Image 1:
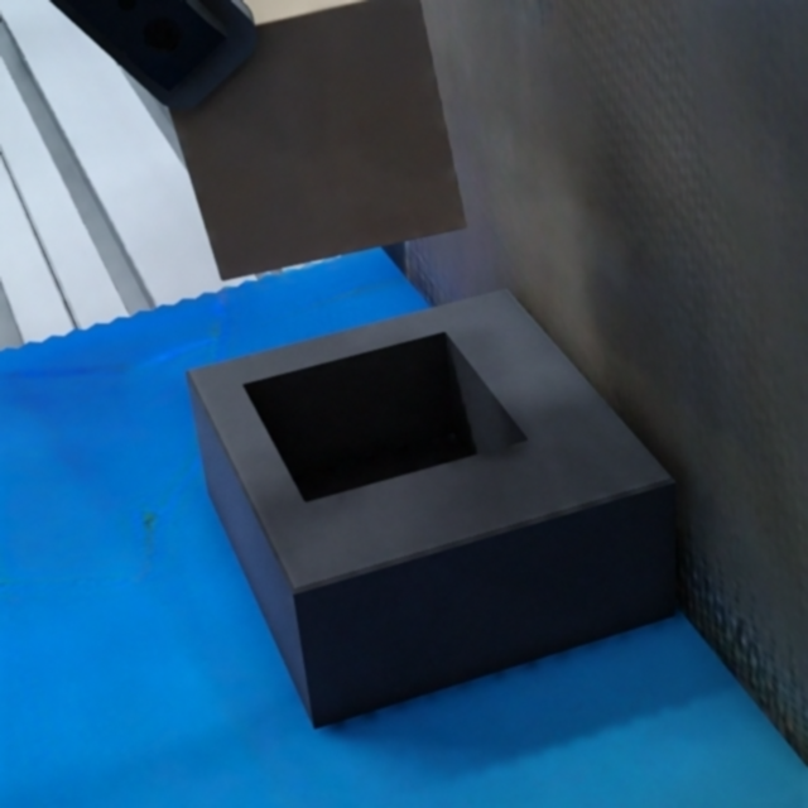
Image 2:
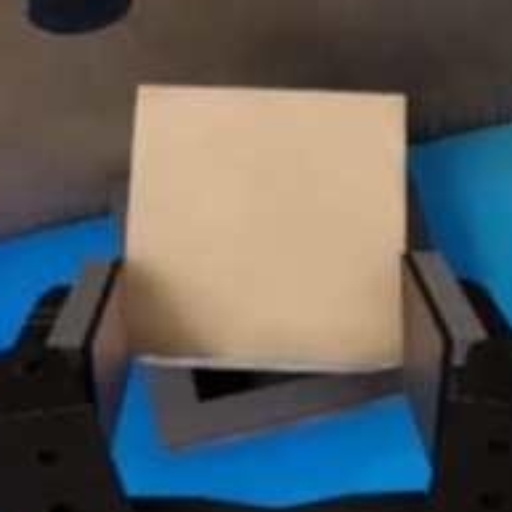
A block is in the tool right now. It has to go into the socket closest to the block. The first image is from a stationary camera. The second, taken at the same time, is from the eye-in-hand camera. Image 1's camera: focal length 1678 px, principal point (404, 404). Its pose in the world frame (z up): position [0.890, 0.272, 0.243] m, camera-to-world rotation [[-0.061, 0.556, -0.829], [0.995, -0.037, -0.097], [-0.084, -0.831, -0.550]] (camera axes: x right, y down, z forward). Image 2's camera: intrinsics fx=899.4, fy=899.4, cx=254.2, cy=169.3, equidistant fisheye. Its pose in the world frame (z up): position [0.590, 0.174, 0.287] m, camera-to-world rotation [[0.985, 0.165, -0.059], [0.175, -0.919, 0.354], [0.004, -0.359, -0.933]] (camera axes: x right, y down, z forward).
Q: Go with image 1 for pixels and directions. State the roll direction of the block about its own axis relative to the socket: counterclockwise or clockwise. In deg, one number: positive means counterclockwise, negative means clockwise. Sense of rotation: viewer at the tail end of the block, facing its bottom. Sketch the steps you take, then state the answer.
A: Across its bottom, its midline runs from (222, 225) to (455, 174)
Matched to the socket, that would run from (226, 239) to (447, 162)
So it's rolled about 15° clockwise
So: -15
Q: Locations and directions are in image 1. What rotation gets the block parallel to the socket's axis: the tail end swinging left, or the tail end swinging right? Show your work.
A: Bottom at (338, 200)
30 mm back along its center line: (304, 64)
If it were straight, that would be at (322, 61)
The difference has a component of 18.2 px left
At about 5.15 px/mm, that's 18.2 / 5.15 = 3.5 mm
Its tail end leans asin(3.5 / 30) = 7° that way, so its bottom points right
So: Right
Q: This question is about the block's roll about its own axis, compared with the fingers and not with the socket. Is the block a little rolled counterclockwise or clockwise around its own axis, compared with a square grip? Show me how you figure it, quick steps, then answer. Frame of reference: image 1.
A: Across its bottom, its midline runs from (222, 225) to (455, 174)
Square in the fingers, that would run from (223, 228) to (454, 171)
So it's rolled about 3° clockwise
So: Clockwise
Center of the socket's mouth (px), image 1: (379, 411)
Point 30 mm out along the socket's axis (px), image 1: (366, 293)
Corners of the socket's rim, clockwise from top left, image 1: (241, 384), (445, 331), (528, 440), (305, 502)
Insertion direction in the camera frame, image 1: [0.08, 0.83, 0.55]
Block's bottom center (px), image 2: (265, 262)
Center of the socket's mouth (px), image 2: (264, 297)
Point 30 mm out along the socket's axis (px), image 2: (266, 271)
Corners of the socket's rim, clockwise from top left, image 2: (160, 234), (327, 197), (372, 361), (197, 402)
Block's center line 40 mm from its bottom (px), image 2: (266, 230)
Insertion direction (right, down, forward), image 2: [0.00, 0.36, 0.93]
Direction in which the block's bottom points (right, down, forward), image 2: [0.01, 0.25, 0.97]
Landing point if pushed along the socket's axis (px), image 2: (262, 310)
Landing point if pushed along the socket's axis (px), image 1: (363, 412)
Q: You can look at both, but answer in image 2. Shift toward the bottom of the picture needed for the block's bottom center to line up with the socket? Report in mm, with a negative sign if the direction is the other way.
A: -3.6
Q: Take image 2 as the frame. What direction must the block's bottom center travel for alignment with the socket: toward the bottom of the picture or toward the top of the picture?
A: Up
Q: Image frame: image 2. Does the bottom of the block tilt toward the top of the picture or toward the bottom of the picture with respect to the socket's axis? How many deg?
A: Up, 7°
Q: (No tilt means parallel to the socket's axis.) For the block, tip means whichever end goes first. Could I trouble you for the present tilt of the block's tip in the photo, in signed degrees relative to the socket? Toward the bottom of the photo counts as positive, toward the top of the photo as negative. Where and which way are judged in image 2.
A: -7°
